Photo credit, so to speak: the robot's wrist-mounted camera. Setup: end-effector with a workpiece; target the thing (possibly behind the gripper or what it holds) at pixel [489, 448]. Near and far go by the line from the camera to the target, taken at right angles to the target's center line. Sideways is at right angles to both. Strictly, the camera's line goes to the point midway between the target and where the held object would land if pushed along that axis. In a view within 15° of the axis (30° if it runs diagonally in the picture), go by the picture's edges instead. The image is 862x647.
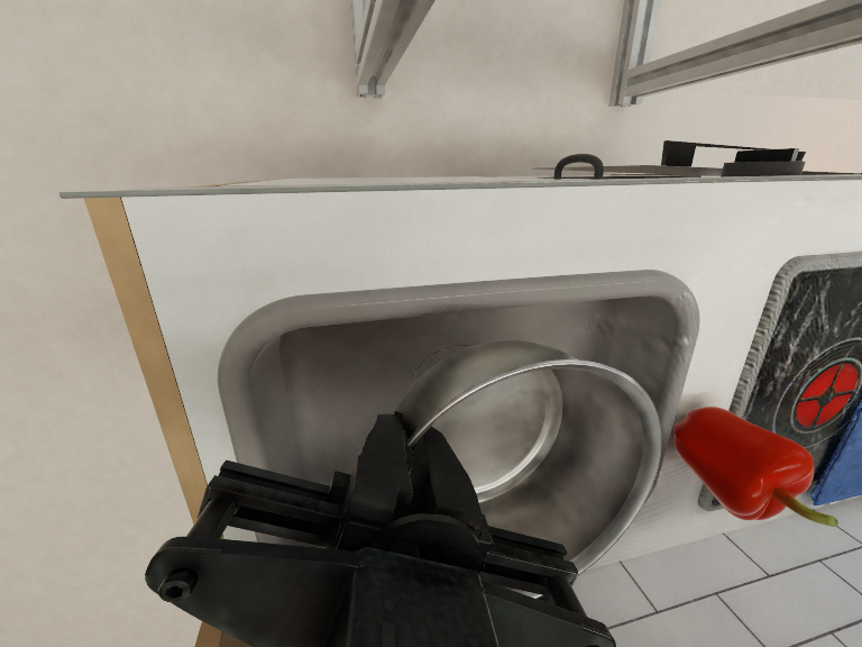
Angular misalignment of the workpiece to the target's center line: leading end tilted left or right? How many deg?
4.1 deg left
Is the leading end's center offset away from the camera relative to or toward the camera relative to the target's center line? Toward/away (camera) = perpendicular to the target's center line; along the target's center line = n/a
toward
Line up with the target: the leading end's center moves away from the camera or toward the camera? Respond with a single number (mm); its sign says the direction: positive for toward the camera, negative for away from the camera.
-24
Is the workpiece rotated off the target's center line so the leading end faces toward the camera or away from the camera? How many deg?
1.3 deg away
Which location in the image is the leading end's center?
[478, 425]
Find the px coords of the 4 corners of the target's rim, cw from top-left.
[227, 331], [701, 287], [639, 515], [289, 601]
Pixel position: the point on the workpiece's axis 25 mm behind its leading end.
[501, 457]
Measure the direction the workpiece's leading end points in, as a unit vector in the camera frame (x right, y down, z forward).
[-0.29, -0.31, 0.91]
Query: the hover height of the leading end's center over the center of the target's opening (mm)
6
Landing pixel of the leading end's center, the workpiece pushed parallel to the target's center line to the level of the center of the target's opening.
[474, 417]
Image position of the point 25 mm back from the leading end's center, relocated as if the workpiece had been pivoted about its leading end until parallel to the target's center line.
[498, 460]
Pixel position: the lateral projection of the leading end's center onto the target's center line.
[494, 456]
